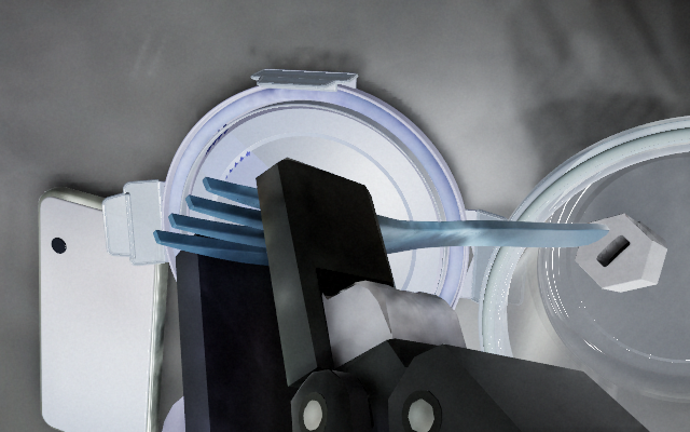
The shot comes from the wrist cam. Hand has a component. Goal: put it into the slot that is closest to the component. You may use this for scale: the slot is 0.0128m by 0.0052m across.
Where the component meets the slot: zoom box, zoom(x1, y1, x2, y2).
zoom(520, 160, 660, 300)
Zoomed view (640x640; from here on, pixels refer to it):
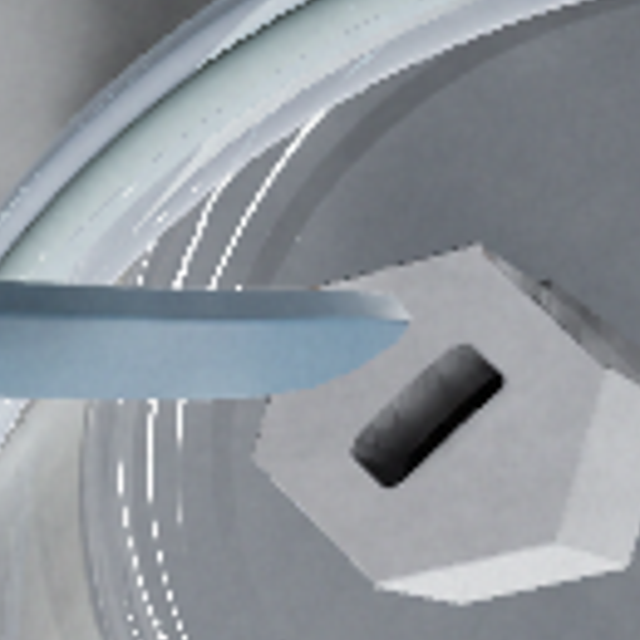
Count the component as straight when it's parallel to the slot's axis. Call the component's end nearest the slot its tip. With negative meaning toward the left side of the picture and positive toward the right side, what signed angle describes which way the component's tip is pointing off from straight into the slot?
+10°
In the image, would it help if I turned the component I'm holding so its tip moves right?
No
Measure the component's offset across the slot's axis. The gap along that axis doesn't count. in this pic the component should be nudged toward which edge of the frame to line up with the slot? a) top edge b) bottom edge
b
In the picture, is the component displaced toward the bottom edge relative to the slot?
No
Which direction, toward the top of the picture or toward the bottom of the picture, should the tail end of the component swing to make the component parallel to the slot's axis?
up
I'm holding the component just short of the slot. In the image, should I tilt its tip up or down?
Down
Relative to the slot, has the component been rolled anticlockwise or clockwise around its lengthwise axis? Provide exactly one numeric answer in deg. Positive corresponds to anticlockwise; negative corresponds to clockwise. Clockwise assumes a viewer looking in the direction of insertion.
-14
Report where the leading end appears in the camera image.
(368, 342)
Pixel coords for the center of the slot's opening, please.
(424, 414)
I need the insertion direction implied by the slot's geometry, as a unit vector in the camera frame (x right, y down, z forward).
[0.52, 0.13, 0.85]
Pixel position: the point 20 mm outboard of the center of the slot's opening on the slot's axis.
(366, 390)
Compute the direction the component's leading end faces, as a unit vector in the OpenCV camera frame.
[0.66, 0.03, 0.75]
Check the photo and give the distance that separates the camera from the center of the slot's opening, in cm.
29.0 cm
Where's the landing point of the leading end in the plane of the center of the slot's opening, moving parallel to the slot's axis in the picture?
(451, 380)
